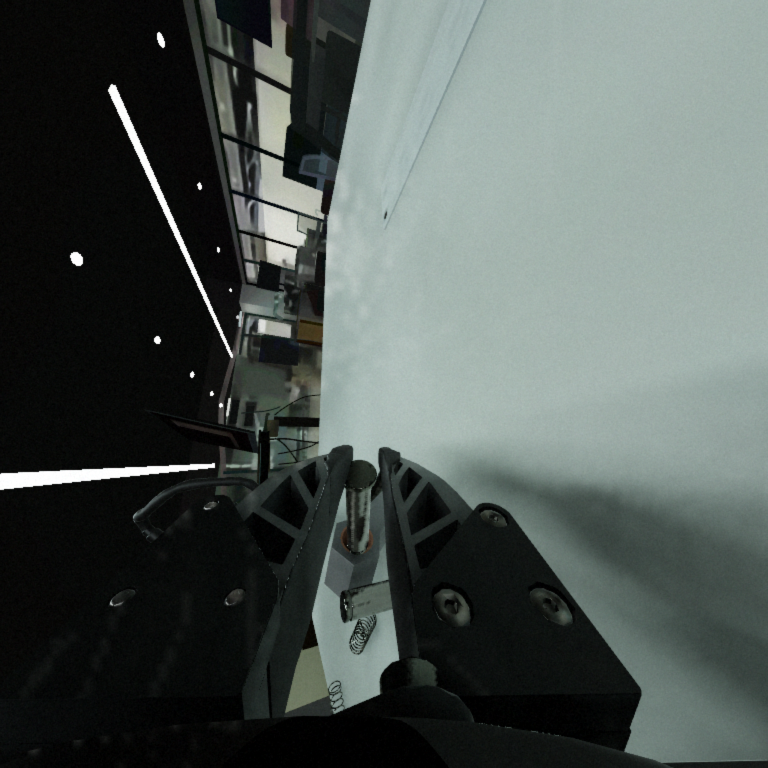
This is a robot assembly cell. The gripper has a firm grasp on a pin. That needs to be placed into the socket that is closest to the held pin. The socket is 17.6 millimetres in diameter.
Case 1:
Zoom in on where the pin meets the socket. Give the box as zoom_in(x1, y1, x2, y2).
zoom_in(280, 460, 430, 610)
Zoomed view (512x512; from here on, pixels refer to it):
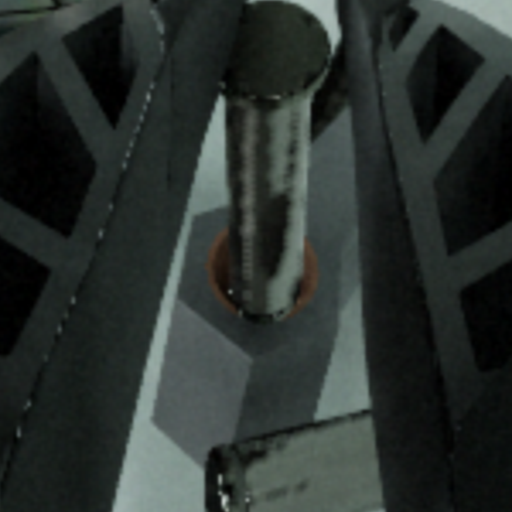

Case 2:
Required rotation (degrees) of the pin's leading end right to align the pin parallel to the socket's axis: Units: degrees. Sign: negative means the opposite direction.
-7

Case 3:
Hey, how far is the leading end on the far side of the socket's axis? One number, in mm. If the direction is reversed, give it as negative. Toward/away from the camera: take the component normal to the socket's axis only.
-7

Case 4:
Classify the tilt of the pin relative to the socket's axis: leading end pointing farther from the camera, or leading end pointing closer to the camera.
farther

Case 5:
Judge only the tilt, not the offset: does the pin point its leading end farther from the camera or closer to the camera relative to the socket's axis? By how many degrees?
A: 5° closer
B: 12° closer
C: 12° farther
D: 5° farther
C
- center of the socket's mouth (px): (263, 266)
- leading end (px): (265, 286)
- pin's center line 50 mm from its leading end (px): (268, 87)
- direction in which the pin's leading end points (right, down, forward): [-0.06, 0.87, 0.49]
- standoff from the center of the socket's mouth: 4 mm
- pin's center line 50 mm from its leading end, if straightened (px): (323, 38)
